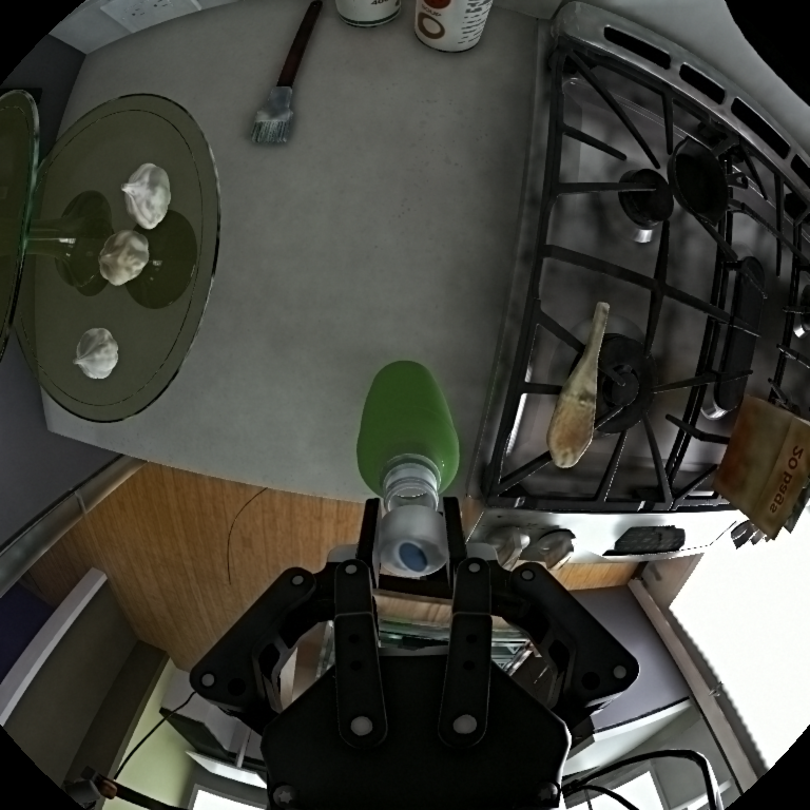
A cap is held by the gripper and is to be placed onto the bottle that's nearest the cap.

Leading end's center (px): (412, 528)
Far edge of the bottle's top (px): (412, 527)
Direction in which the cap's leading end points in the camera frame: [0.01, -0.45, 0.89]
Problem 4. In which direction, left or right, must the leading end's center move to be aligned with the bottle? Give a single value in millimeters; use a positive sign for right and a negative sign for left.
-0.3
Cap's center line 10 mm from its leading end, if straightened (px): (413, 543)
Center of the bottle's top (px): (411, 507)
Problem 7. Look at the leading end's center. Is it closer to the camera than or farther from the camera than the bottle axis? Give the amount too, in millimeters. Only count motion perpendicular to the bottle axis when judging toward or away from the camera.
0.7 mm closer
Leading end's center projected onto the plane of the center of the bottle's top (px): (411, 505)
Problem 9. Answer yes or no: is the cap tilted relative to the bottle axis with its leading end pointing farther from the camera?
No
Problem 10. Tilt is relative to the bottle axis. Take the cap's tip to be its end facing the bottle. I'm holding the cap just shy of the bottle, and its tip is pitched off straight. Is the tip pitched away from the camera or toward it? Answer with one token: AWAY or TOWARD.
TOWARD
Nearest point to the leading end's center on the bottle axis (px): (412, 530)
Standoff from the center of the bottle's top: 18.3 mm
